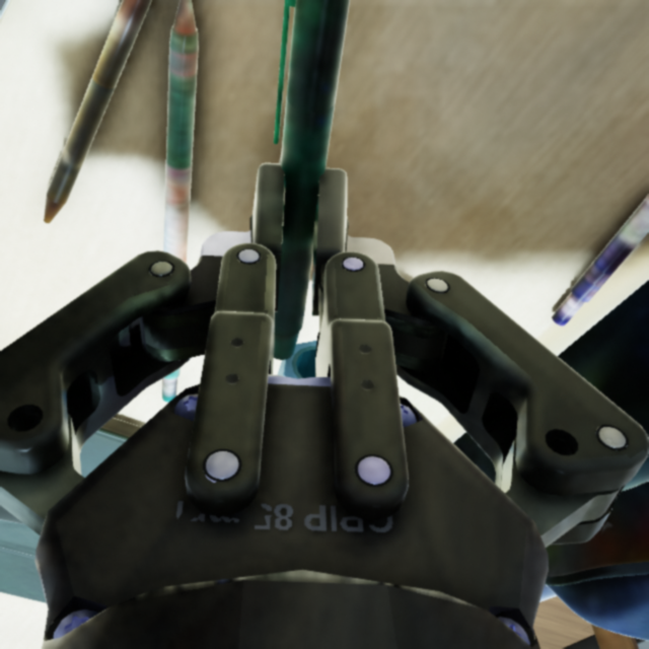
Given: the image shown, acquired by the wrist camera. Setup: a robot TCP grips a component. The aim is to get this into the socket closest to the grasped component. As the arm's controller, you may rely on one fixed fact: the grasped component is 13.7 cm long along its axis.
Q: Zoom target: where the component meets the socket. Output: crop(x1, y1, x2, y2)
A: crop(160, 200, 410, 450)
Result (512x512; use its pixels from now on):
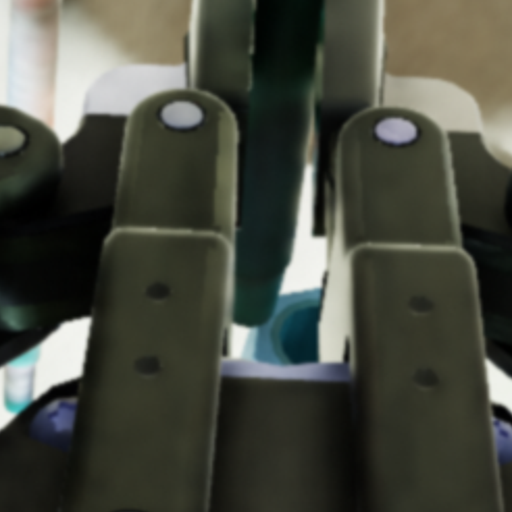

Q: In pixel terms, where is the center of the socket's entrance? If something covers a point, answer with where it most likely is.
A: (328, 343)

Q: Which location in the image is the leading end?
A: (248, 307)

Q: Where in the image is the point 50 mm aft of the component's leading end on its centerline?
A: (275, 82)

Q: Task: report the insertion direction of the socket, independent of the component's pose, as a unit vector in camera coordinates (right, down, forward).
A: [-0.26, 0.69, 0.67]

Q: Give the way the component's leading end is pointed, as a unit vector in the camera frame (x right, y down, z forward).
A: [-0.12, 0.66, 0.74]

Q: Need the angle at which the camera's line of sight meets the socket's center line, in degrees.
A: 44°

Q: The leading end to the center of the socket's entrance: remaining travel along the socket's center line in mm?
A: 5.0 mm

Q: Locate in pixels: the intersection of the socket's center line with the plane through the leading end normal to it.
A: (336, 324)

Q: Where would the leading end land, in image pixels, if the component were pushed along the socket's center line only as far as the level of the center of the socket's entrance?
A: (242, 327)

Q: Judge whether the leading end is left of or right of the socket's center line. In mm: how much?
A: left, 14.5 mm

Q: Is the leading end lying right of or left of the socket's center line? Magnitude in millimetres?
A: left, 14.5 mm

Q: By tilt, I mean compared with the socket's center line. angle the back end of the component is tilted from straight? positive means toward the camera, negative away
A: +6°

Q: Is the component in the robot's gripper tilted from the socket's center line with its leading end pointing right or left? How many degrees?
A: right, 7°

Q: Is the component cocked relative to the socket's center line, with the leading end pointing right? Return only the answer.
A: yes
